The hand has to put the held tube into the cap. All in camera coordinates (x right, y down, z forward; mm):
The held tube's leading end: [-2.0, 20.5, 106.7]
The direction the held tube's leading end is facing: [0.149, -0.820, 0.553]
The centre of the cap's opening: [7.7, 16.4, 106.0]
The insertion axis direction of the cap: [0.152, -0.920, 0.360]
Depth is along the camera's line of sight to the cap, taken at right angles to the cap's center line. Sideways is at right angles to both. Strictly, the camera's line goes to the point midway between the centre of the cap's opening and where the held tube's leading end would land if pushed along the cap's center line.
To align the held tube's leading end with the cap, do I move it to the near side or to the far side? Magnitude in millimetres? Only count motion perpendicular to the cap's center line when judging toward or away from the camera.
near side, 2.2 mm
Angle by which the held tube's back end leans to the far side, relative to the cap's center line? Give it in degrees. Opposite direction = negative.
-12.5
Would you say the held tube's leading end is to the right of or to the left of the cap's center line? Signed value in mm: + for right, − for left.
-9.1
